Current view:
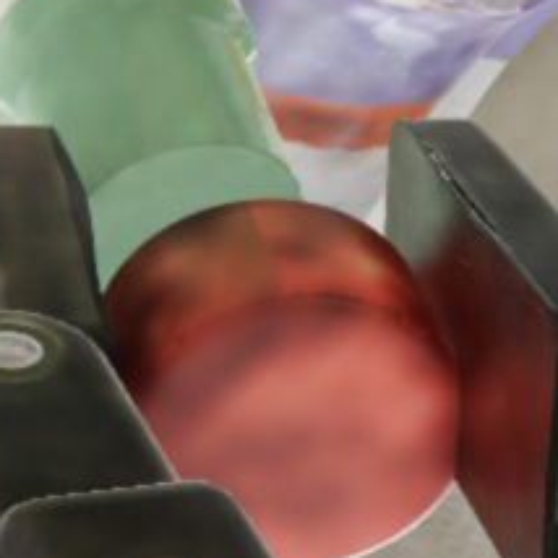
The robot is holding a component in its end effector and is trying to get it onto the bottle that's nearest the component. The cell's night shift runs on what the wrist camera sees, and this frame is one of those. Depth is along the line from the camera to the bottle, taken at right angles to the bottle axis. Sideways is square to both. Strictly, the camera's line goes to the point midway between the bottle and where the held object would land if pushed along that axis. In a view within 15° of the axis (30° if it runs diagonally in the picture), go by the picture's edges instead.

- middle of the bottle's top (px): [185, 231]
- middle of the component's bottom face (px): [256, 335]
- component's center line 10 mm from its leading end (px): [287, 413]
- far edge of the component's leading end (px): [304, 458]
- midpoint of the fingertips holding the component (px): [214, 227]
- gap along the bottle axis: 12.1 mm
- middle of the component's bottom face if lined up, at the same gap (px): [228, 343]
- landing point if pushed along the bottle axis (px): [212, 223]

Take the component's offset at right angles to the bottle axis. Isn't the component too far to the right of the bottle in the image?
Yes

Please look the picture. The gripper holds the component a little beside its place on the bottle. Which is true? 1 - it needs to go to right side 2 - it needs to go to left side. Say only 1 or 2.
2

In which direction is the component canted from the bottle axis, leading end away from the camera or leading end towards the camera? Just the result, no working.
away

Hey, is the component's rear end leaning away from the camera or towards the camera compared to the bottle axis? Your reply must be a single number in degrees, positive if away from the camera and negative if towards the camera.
-16
